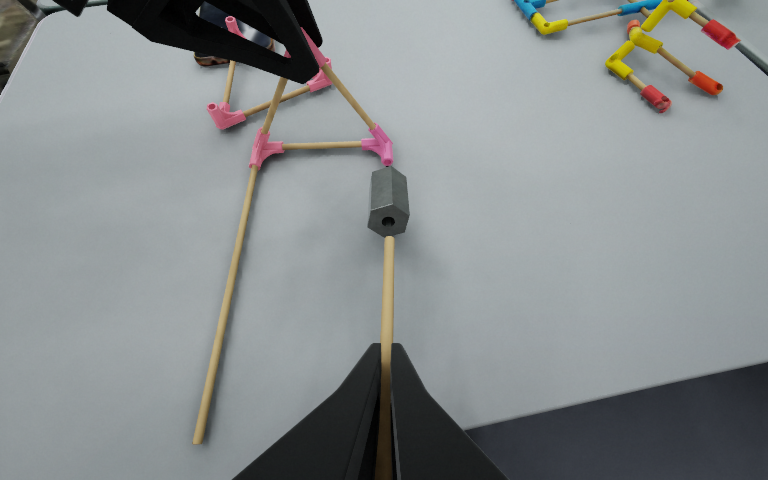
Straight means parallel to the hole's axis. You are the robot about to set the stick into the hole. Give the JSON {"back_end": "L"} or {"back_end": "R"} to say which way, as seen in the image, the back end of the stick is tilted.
{"back_end": "L"}
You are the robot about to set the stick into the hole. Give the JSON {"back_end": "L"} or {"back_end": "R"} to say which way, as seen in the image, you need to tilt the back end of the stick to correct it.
{"back_end": "R"}
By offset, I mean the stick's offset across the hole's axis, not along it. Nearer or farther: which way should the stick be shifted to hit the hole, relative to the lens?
Farther
